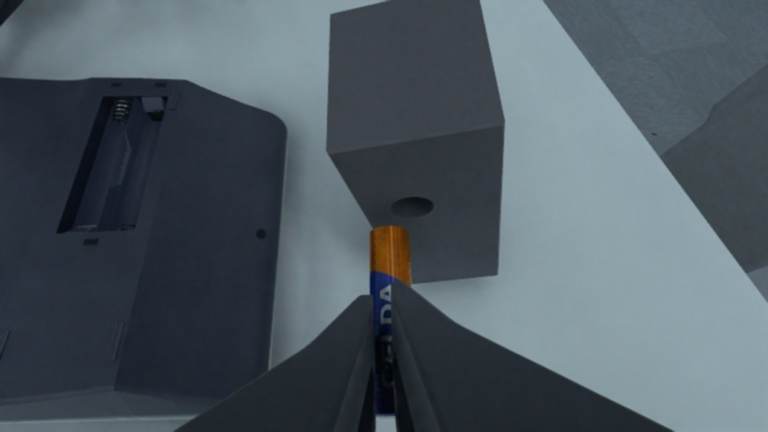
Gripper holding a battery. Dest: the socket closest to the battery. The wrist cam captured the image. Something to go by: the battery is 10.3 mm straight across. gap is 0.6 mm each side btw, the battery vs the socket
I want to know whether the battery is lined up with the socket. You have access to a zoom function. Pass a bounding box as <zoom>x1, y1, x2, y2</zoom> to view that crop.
<zoom>320, 140, 460, 280</zoom>
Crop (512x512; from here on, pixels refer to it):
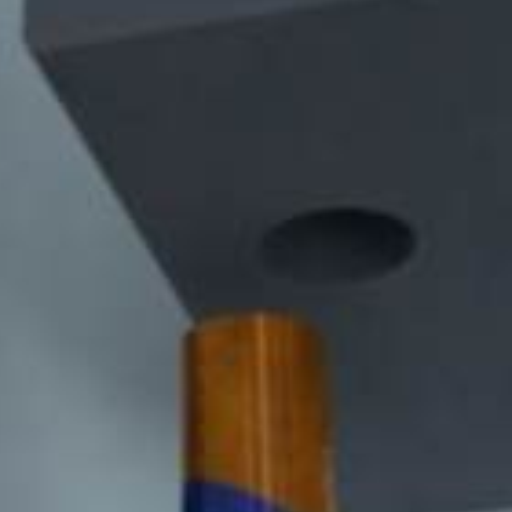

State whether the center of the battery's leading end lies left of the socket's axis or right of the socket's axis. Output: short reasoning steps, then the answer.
Leading end at (251, 326), socket at (336, 247)
Gap along the axis ≈ 5.1 mm
Pushed straight in, it lands at (248, 262)
Its miss has a component of 88.5 px left
Scale that way ≈ 13.85 px/mm
Offset = 88.5 / 13.85 = 6.4 mm
So: Left

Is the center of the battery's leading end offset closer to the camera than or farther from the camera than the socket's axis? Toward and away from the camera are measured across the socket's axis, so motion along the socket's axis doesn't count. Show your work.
Leading end at (251, 326), socket at (336, 247)
Gap along the axis ≈ 5.1 mm
Pushed straight in, it lands at (248, 262)
Its miss has a component of 10.0 px farther from the camera
Scale that way ≈ 6.39 px/mm
Offset = 10.0 / 6.39 = 1.6 mm
So: Farther
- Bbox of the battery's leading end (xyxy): [179, 295, 323, 356]
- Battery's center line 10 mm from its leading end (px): (256, 459)
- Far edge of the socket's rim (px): (336, 283)
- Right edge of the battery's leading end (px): (323, 323)
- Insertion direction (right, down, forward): [-0.04, -0.89, 0.45]
